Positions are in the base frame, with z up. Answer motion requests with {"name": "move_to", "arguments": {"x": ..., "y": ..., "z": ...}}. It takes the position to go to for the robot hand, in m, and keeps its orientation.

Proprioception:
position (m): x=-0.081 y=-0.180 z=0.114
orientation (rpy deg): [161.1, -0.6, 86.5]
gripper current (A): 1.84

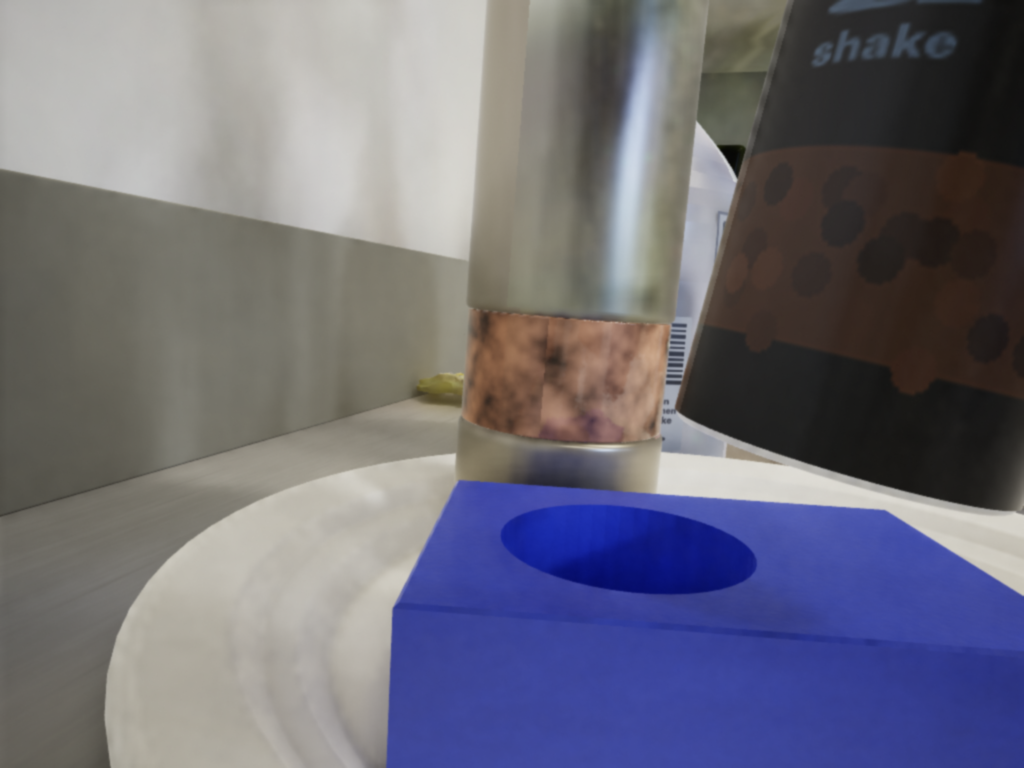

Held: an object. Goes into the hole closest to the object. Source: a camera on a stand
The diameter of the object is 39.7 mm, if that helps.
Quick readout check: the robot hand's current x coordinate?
-0.081 m
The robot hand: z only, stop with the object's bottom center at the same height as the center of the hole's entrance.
{"name": "move_to", "arguments": {"x": -0.081, "y": -0.180, "z": 0.092}}
